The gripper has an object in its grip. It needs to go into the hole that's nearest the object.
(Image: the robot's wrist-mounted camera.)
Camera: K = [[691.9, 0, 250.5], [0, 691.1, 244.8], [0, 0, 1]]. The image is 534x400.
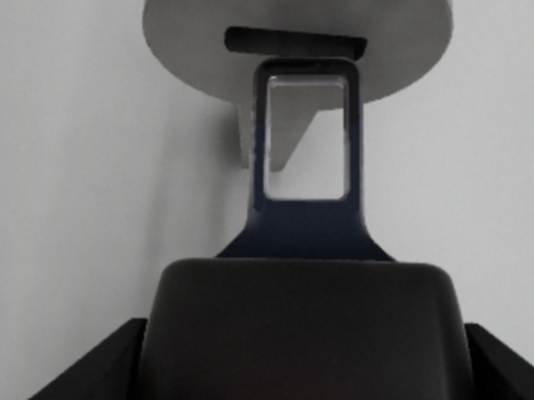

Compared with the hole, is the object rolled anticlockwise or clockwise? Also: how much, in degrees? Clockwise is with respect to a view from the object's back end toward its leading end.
Anticlockwise, 8°

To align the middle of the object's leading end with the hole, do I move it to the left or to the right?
Left

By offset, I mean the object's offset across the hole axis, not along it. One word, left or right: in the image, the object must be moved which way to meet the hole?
left

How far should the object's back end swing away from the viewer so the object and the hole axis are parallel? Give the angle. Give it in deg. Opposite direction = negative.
3

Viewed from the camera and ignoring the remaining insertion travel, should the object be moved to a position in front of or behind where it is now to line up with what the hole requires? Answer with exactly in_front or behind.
in_front

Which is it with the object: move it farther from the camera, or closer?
Move it closer to the camera, 3.4 mm.
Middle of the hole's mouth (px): [295, 44]
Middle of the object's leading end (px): [308, 59]
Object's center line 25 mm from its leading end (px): [306, 184]
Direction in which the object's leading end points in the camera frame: [0.04, -0.95, 0.31]
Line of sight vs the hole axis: 59°
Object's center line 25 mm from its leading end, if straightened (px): [304, 186]
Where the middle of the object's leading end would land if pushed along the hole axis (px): [308, 55]
